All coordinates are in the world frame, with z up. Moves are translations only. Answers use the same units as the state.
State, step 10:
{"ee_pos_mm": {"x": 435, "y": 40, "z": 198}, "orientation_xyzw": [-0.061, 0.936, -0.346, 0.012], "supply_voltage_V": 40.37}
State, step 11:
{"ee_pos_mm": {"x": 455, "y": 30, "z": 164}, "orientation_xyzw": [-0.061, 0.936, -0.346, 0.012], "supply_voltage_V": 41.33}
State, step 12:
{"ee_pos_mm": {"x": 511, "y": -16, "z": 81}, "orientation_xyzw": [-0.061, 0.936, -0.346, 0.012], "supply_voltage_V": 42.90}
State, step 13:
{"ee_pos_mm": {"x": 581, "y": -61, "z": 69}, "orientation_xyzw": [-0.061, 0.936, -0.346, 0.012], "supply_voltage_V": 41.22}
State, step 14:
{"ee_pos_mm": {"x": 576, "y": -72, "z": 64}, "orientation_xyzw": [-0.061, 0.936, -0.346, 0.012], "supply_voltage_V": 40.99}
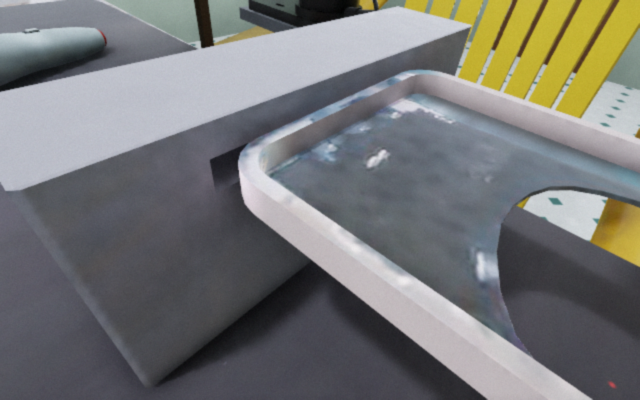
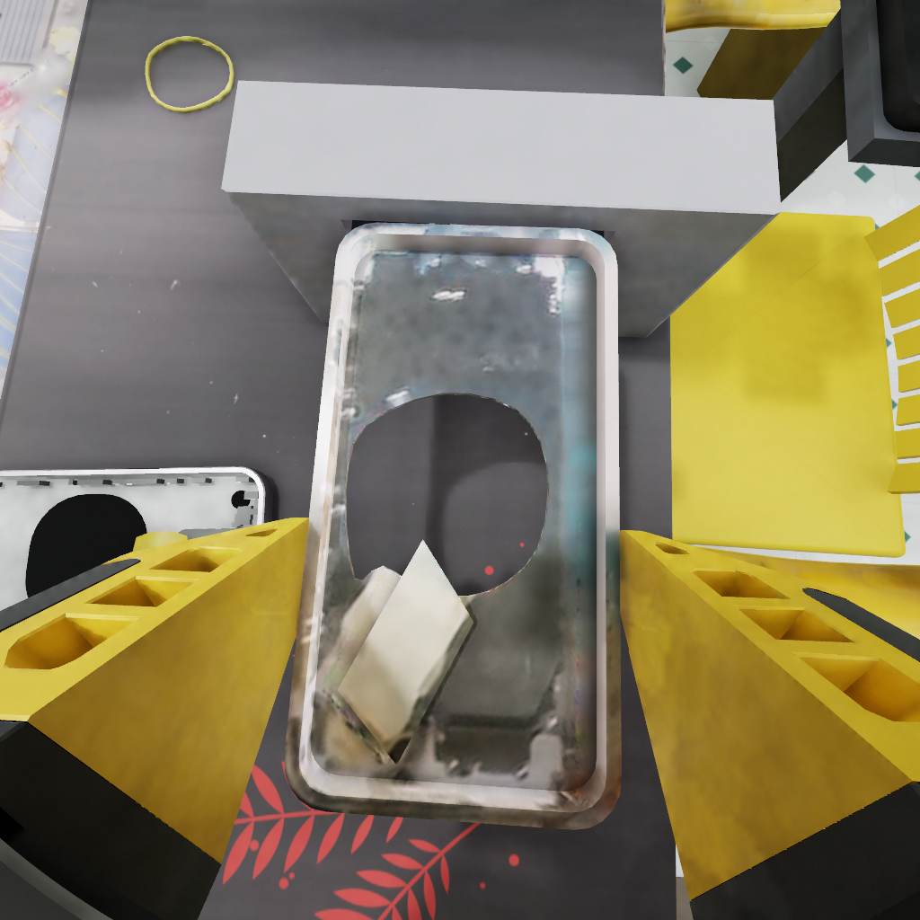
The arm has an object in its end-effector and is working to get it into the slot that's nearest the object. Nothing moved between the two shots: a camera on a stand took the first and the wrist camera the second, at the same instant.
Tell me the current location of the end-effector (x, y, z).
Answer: {"x": 576, "y": -72, "z": 64}
